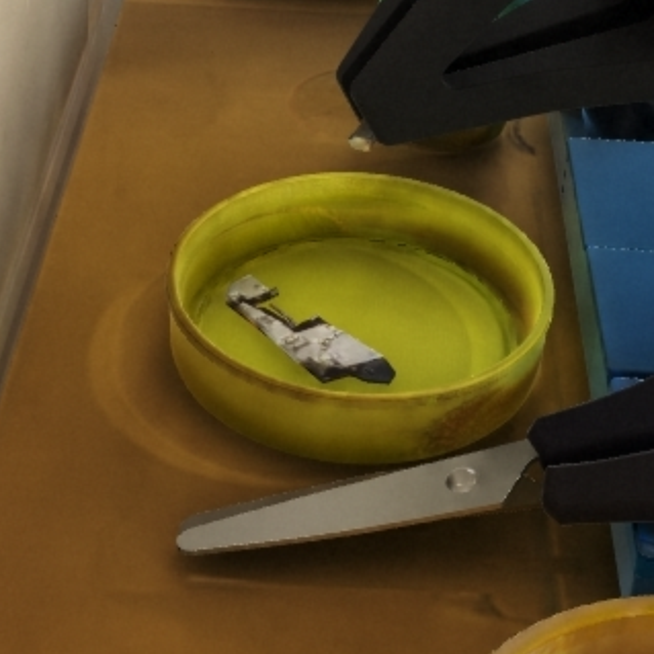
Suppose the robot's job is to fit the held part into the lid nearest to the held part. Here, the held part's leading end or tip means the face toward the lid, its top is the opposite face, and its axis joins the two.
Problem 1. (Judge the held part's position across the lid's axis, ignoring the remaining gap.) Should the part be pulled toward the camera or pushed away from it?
pushed
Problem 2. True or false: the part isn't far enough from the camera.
True
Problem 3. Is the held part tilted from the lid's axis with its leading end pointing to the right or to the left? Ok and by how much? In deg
left, 0.3°
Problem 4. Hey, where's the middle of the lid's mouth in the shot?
(360, 274)
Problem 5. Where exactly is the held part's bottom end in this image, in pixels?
(365, 141)
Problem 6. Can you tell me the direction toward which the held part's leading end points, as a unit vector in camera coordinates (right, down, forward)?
[-0.05, 0.87, 0.49]
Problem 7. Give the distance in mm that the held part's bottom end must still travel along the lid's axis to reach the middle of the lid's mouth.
30.1 mm
